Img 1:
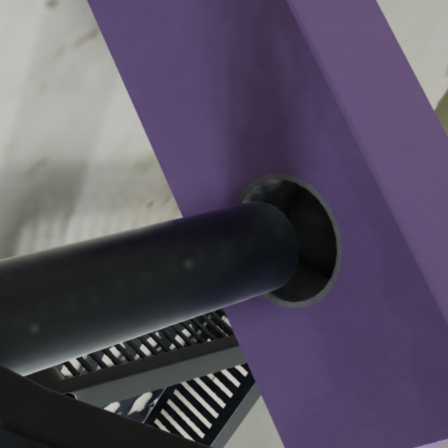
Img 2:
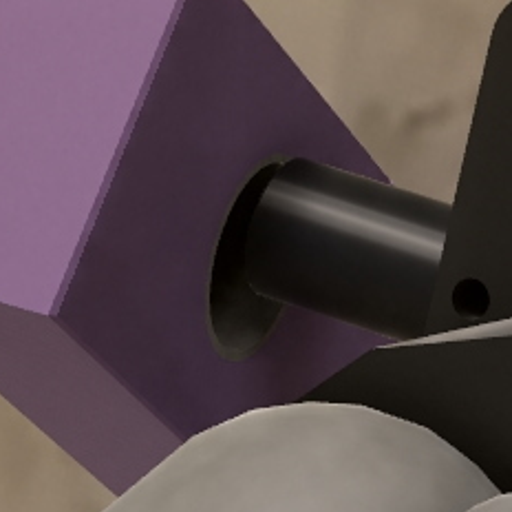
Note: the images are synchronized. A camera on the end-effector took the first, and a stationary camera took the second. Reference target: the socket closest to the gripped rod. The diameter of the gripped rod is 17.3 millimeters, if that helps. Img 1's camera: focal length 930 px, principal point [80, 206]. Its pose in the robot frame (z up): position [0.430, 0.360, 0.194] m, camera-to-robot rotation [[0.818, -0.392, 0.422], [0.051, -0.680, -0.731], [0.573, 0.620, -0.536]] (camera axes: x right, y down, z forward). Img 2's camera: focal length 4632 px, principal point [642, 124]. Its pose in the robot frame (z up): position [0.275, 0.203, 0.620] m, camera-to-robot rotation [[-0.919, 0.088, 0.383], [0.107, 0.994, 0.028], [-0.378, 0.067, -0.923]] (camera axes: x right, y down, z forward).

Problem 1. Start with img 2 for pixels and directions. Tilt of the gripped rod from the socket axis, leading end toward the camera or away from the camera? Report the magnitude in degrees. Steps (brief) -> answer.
Leading end at [281, 226]
10 mm back along its center line: [353, 249]
If it were straight, that would be at [355, 245]
The difference has a component of 0.6 px toward the camera
At about 3.39 px/mm, that's 0.6 / 3.39 = 0.2 mm
Its back end leans asin(0.2 / 10) = 1° that way, so its leading end points away from the camera
So: 1° away
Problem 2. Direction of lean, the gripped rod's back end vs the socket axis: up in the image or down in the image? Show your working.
Leading end at [281, 226]
10 mm back along its center line: [353, 249]
If it were straight, that would be at [355, 245]
The difference has a component of 3.9 px down in the image
At about 8.4 px/mm, that's 3.9 / 8.4 = 0.5 mm
Its back end leans asin(0.5 / 10) = 3° that way, so its leading end points up in the image
So: Down
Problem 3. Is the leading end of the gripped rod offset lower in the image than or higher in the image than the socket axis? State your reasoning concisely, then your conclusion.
Leading end at [281, 226], socket at [257, 257]
Gap along the axis ≈ 0.8 mm
Pushed straight in, it lands at [275, 224]
Its miss has a component of 36.2 px up in the image
Scale that way ≈ 8.36 px/mm
Offset = 36.2 / 8.36 = 4.3 mm
So: Higher
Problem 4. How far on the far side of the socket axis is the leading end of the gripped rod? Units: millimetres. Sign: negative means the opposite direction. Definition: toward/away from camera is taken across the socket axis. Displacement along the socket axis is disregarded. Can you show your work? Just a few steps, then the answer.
Img 2: leading end at [281, 226], socket at [257, 257]
Img 1: leading end at [260, 245], socket at [283, 241]
Let g be the gap along the axis, d the offset away from img 2's camera, and s the offset downward in img 2
s ≈ -4.3 mm
In img 2 it looks 1.8 mm out along the axis: 0.91 g + 0.42 d = 1.8
In img 1 it looks -0.4 mm across the axis (down is positive): -0.91 d - 0.42 s = -0.4
Solving: g = 0.9 mm, d = 2.4 mm
So: 2.4
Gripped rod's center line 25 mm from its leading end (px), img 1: [173, 270]
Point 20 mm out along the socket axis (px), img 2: [406, 297]
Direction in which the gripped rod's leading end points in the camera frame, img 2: [-0.89, -0.27, 0.37]
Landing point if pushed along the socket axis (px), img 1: [263, 245]
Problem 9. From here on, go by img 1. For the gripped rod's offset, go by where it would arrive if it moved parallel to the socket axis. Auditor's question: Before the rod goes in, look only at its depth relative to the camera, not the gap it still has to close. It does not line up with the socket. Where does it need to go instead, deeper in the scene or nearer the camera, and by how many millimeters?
Nearer the camera, 4.9 mm
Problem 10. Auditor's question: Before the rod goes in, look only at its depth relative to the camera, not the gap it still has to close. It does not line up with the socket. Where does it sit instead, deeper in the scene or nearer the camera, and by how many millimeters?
Deeper in the scene, 4.9 mm
